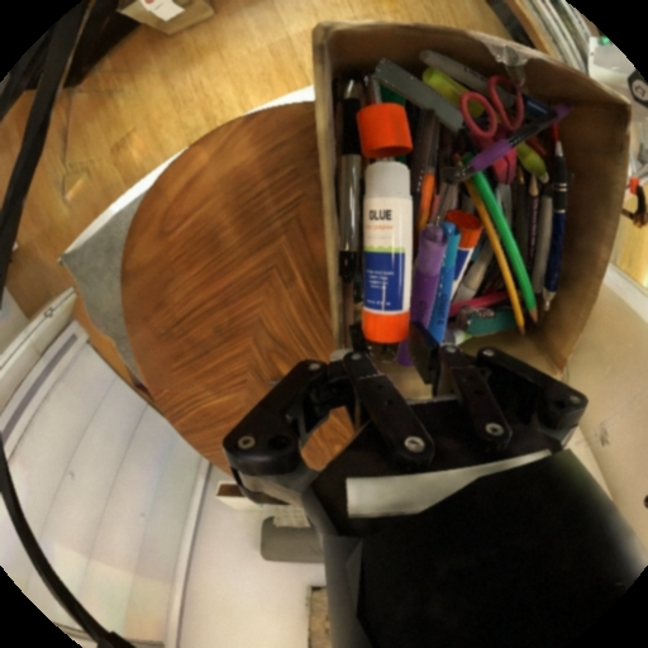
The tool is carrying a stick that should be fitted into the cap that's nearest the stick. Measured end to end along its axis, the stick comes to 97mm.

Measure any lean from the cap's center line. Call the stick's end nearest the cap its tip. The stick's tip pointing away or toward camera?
away
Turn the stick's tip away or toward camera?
toward
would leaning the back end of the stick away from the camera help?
yes
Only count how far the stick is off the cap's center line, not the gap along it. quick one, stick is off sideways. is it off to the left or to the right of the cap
to the left
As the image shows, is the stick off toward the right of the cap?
No
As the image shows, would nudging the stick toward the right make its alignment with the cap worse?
No
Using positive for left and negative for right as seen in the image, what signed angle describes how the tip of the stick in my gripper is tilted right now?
-6°
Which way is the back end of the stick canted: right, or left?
It's canted left.
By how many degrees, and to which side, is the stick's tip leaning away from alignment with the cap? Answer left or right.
6 degrees, right
